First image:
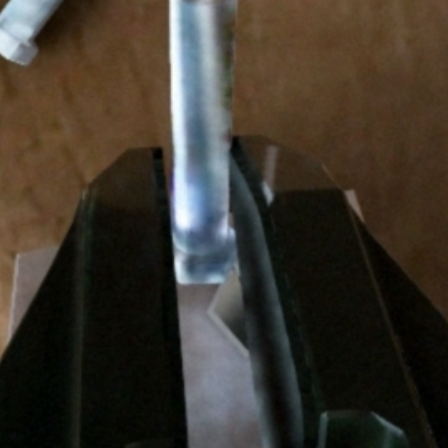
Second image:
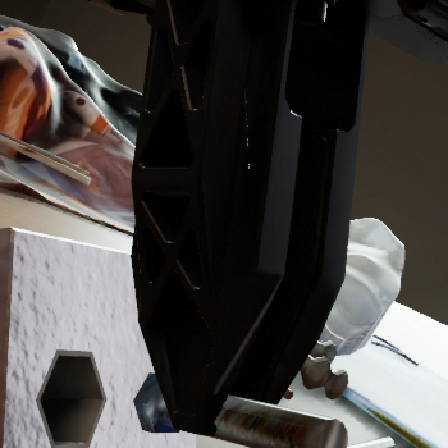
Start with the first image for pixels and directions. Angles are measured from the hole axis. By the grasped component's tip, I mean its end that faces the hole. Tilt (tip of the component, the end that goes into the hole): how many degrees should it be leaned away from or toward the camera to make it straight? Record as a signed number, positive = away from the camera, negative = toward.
7.1°
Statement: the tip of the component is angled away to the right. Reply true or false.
false
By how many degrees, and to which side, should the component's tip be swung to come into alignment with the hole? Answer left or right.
13.2 degrees, right
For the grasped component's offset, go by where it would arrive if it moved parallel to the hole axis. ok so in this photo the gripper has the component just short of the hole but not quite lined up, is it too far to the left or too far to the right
too far to the left
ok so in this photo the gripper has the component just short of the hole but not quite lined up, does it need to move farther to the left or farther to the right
farther to the right
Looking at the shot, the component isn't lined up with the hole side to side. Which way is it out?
Left
